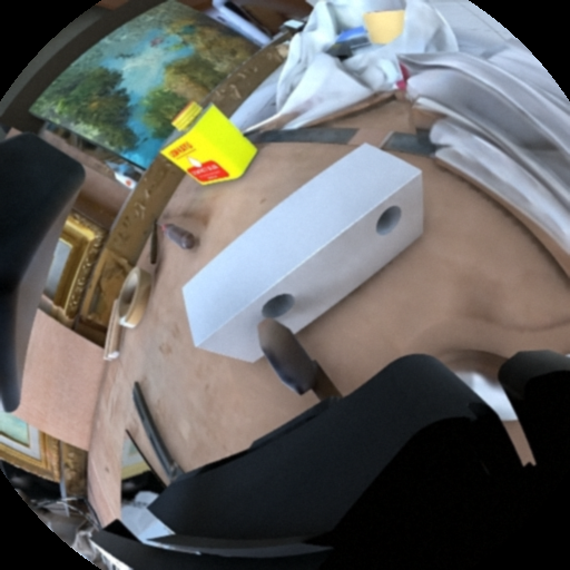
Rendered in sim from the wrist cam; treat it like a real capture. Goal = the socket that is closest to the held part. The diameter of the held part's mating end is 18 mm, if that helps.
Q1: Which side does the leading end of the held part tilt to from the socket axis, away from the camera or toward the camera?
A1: toward
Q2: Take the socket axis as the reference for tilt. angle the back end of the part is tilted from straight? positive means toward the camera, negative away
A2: -11°
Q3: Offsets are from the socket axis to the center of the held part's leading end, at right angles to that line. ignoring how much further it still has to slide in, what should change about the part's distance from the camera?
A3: make it closer
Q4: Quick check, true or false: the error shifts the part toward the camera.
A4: False
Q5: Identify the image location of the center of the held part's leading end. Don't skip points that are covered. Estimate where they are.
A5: [264, 322]
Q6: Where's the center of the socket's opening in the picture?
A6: [278, 306]
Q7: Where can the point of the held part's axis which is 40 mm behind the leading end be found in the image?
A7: [309, 387]
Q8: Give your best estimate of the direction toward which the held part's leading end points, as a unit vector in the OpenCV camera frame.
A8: [-0.56, -0.72, 0.42]
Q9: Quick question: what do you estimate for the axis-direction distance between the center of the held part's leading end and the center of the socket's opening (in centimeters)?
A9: 0.3 cm
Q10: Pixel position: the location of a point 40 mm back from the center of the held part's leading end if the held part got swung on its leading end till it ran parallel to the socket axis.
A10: [299, 391]
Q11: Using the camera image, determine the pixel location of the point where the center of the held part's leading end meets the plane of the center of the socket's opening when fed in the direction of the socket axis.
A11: [262, 317]
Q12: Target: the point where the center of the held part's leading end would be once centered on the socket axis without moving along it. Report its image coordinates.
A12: [281, 311]
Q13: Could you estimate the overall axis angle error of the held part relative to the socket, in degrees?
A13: 13°
